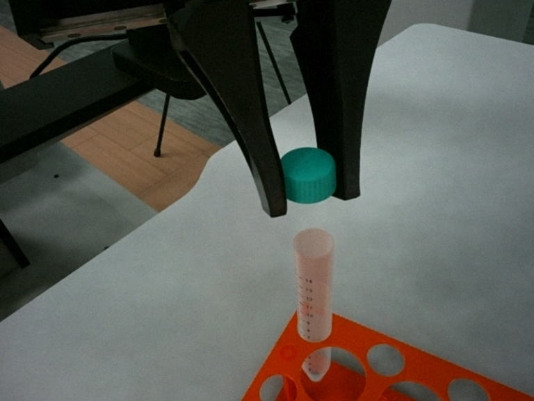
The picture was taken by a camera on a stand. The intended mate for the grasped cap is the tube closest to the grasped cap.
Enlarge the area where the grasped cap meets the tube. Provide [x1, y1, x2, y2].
[250, 130, 390, 270]
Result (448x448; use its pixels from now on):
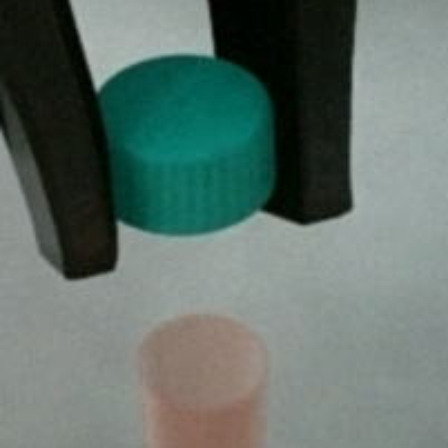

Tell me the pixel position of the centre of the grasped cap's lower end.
(182, 176)

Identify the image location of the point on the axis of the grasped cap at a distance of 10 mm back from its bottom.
(181, 106)

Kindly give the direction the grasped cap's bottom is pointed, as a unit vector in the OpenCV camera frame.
[0.08, 0.75, 0.65]

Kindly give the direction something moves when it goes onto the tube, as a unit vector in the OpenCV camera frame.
[0.08, 0.74, 0.66]

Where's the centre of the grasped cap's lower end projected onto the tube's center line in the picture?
(198, 200)

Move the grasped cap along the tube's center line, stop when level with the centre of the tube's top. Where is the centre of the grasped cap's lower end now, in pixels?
(187, 337)

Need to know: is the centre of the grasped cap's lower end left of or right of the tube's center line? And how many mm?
1.8 mm left

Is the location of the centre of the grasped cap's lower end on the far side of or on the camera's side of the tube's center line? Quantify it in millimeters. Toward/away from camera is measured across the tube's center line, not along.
4.2 mm to the far side

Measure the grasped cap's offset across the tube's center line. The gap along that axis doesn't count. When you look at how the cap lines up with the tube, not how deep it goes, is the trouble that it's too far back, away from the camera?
Yes
